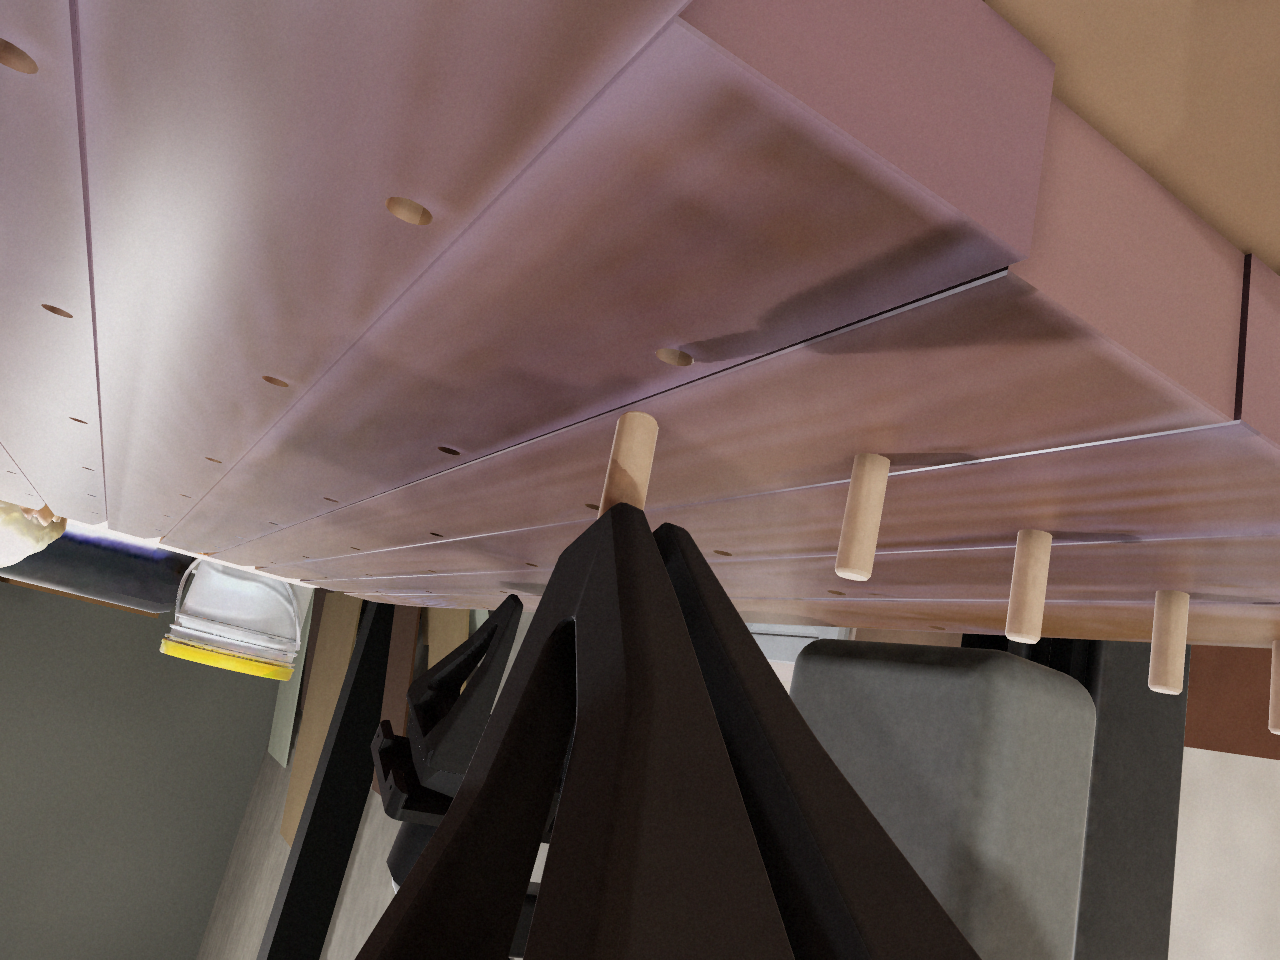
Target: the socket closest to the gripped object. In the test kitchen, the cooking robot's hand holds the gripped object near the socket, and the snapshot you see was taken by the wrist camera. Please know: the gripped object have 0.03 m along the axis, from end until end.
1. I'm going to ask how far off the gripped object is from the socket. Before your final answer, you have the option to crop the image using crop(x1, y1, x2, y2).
crop(530, 320, 760, 550)
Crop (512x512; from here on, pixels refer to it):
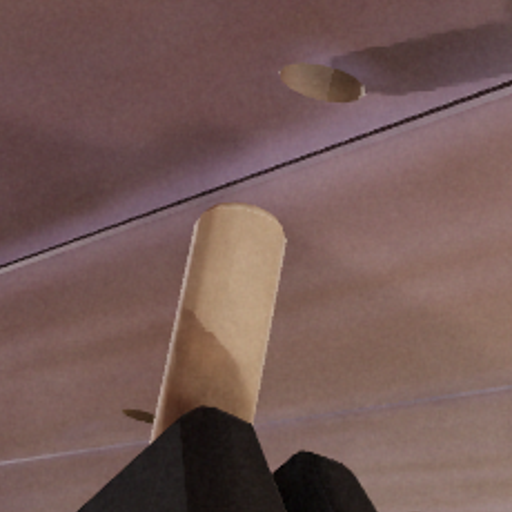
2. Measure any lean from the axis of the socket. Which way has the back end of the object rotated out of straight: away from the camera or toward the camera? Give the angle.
Toward the camera, 11°
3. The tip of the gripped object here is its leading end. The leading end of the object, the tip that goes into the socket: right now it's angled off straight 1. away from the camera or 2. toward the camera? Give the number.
1
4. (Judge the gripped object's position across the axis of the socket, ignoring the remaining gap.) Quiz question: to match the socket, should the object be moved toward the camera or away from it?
Toward it
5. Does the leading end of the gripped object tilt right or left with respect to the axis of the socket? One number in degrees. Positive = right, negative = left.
-3
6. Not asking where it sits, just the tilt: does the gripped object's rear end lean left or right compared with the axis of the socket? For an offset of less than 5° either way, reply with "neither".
neither
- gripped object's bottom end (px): (242, 222)
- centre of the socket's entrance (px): (322, 83)
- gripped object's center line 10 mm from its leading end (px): (214, 366)
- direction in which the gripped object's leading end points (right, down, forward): [0.17, -0.89, 0.43]
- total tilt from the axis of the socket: 11°
